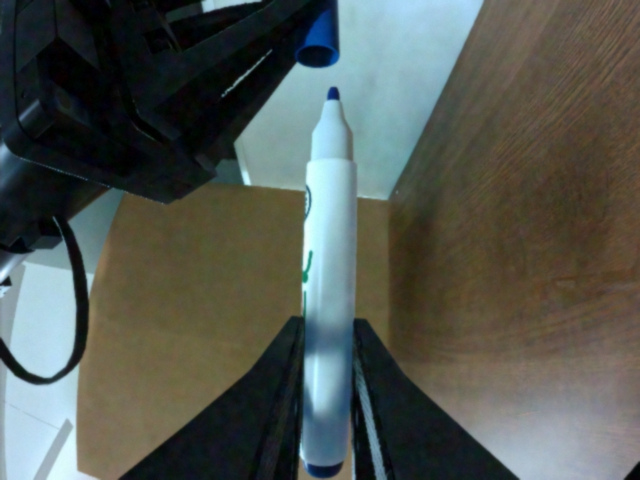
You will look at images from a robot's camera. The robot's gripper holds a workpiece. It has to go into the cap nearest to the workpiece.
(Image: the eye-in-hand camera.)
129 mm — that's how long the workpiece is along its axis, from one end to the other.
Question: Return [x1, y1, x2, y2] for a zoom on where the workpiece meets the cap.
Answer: [230, 0, 400, 170]
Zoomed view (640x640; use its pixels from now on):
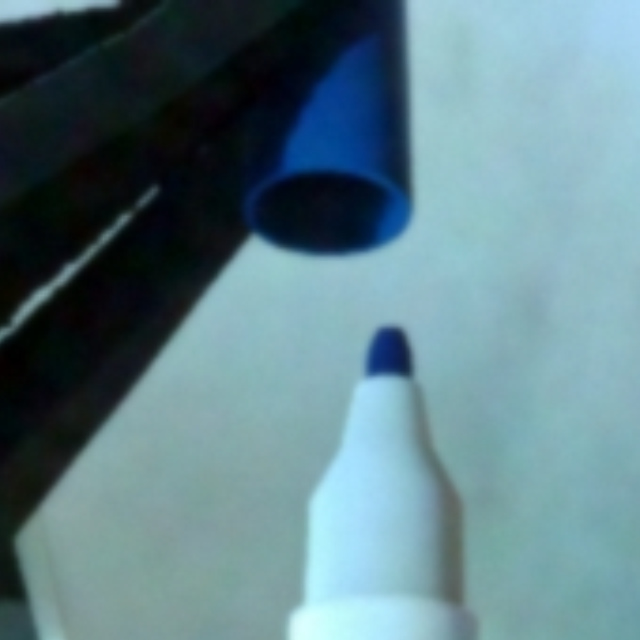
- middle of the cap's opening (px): (327, 213)
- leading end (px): (389, 326)
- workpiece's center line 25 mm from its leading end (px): (384, 591)
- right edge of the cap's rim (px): (402, 214)
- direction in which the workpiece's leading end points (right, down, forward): [0.03, -1.00, 0.05]
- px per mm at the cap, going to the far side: 6.0
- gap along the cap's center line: 11.4 mm
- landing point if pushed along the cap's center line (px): (390, 222)
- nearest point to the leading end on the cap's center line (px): (324, 318)
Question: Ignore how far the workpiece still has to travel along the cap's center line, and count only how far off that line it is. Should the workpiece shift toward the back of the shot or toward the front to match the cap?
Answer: Toward the front
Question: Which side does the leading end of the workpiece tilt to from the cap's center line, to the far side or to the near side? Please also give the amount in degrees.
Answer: far side, 1 degree
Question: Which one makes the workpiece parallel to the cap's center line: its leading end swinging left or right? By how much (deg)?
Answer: left, 1 degree
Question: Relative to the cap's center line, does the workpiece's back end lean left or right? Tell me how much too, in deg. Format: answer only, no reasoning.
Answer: left, 1 degree
